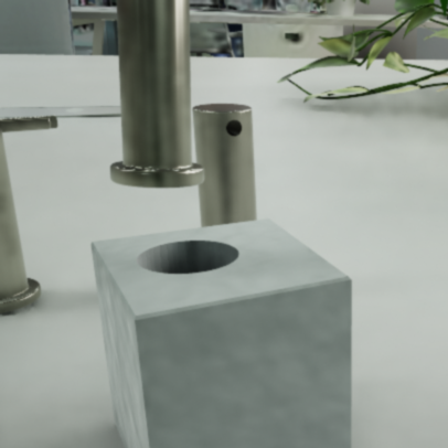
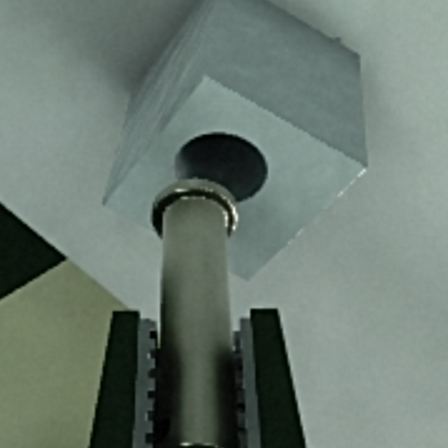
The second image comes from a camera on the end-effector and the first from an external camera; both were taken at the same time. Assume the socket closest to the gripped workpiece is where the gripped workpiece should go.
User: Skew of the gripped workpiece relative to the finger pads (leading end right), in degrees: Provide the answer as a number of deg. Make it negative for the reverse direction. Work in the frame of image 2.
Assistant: 0

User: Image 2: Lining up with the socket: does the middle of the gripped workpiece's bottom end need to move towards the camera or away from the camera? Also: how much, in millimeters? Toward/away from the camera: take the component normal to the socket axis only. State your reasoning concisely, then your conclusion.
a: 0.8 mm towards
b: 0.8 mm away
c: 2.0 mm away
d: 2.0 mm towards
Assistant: Image 2: leading end at (194, 210), socket at (220, 169)
Image 1: leading end at (158, 181), socket at (188, 256)
Let g be the gap along the axis, d the offset away from image 2's camera, and s the offset to the right in image 2
s ≈ -4.6 mm
In image 2 it looks 9.4 mm out along the axis: 0.63 g + 0.77 d + 0.01 s = 9.4
In image 1 it looks 15.9 mm out along the axis: 0.94 g - 0.25 d + 0.22 s = 15.9
Solving: g = 17.5 mm, d = -2.0 mm
Final answer: c

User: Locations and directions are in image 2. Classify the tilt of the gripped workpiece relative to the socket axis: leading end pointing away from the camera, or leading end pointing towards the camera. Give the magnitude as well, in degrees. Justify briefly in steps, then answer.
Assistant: If it were straight, the gripped workpiece would be seen about 42° from end-on
It's seen about 41° from end-on
Its back end leans 42 - 41 = 1° towards the camera, so its leading end points away from the camera
Final answer: away, 1°

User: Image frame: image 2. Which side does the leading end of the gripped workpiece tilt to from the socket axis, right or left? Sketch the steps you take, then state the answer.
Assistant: Leading end at (194, 210)
50 mm back along its center line: (196, 398)
If it were straight, that would be at (166, 399)
The difference has a component of 30.1 px right
At about 5.82 px/mm, that's 30.1 / 5.82 = 5.2 mm
Its back end leans asin(5.2 / 50) = 6° that way, so its leading end points left
Final answer: left
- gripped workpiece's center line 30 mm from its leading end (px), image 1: (154, 30)
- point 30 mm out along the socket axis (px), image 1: (177, 119)
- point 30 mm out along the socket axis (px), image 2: (209, 260)
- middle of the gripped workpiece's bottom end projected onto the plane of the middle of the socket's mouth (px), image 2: (201, 160)
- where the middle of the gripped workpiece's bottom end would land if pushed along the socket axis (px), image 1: (166, 259)

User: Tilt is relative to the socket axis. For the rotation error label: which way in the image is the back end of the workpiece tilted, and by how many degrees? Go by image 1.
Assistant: Right, 4°

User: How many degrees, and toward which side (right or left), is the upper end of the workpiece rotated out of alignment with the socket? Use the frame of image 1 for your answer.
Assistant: 4° to the right
